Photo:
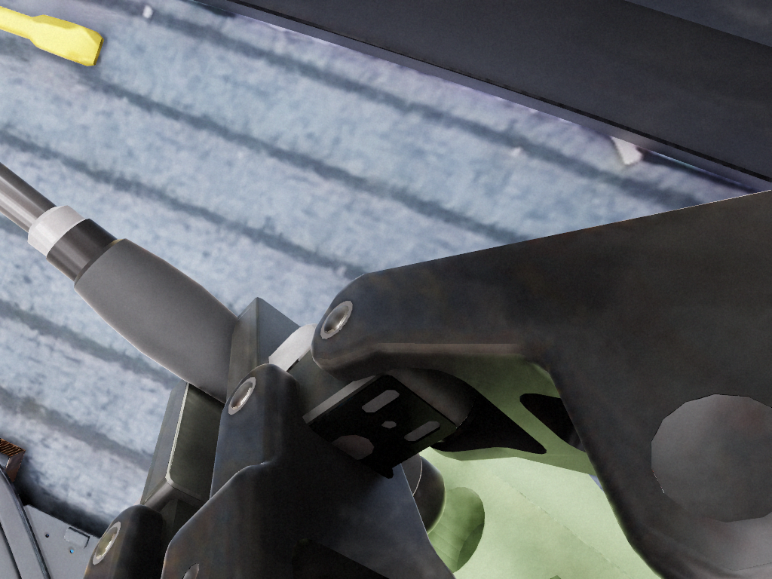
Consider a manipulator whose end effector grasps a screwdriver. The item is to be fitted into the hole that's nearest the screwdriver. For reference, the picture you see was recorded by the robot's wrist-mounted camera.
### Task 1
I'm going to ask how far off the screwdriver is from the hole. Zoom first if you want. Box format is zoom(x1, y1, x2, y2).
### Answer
zoom(360, 409, 530, 579)
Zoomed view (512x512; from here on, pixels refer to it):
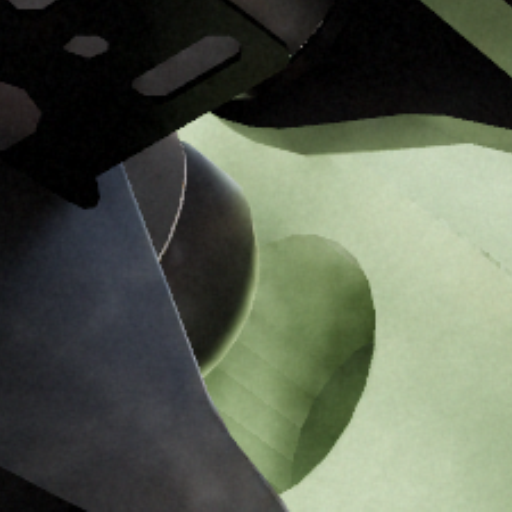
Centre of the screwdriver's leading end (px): [203, 312]
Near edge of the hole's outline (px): [348, 424]
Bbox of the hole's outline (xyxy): [166, 234, 375, 508]
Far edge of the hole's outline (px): [197, 310]
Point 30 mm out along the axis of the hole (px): [7, 167]
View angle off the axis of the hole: 50°
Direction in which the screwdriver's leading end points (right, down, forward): [0.71, 0.65, 0.27]
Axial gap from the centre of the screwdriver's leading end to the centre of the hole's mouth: 2.0 mm
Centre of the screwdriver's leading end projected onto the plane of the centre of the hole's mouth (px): [219, 323]
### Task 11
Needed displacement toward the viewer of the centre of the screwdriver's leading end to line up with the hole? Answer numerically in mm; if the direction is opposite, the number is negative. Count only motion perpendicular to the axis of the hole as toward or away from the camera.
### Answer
7.7
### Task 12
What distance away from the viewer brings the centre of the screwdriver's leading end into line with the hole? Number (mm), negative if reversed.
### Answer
-7.7
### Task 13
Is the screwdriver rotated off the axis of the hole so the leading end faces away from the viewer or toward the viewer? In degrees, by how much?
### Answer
Toward, 3°
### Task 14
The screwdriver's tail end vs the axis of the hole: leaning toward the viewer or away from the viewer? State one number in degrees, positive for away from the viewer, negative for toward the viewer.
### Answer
3
